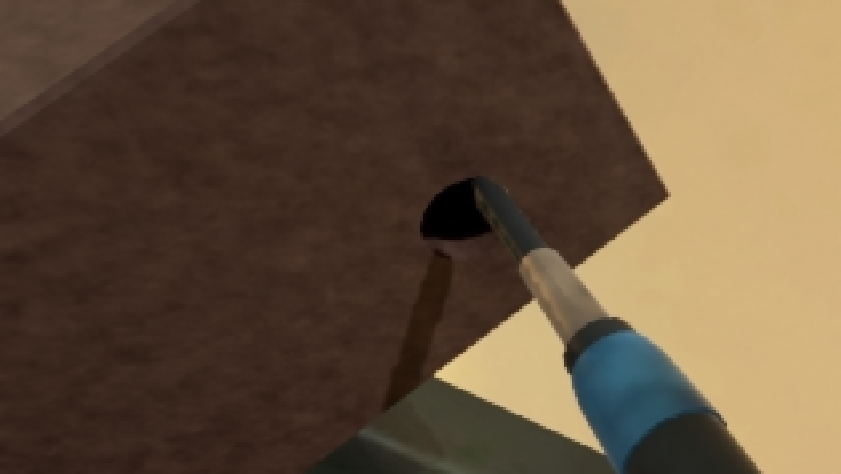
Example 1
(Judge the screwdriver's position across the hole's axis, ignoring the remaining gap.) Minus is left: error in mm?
4 mm

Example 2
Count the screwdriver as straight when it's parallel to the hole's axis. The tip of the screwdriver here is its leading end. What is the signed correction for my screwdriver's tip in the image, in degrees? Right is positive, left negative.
-2.5°

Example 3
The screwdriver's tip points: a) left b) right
b

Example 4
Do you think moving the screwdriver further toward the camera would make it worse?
Yes

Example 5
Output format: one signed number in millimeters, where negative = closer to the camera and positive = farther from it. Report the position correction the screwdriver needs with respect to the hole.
5

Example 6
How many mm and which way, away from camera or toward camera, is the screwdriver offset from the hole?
5 mm toward the camera.
